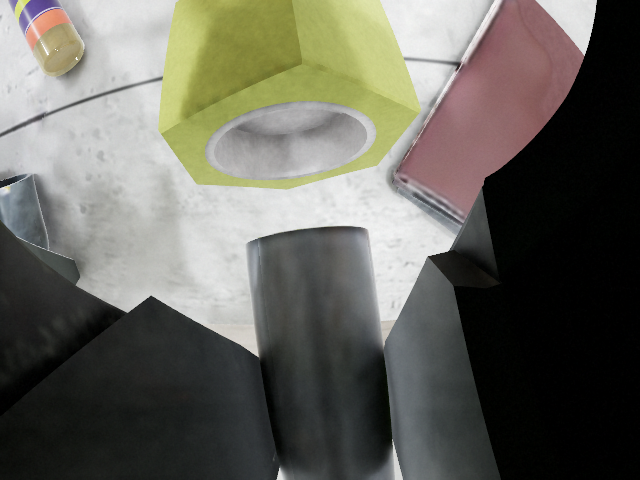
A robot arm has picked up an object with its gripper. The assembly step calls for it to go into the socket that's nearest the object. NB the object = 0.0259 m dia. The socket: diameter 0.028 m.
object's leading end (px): (306, 238)
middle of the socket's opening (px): (291, 149)
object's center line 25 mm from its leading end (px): (321, 356)
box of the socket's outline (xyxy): [214, 107, 367, 177]
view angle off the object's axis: 82 degrees
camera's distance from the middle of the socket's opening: 5.7 cm
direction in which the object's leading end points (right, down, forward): [-0.13, -0.98, 0.13]
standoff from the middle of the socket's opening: 14.8 mm
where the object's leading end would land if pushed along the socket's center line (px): (297, 172)
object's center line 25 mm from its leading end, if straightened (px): (324, 356)
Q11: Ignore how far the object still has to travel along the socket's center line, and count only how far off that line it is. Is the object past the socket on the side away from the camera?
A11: Yes
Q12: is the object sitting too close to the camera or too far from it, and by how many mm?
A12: too far from the camera, 12.2 mm
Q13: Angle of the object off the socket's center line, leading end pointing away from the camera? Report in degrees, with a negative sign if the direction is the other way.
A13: 0
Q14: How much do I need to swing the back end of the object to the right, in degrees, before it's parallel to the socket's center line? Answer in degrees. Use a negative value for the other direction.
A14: 1
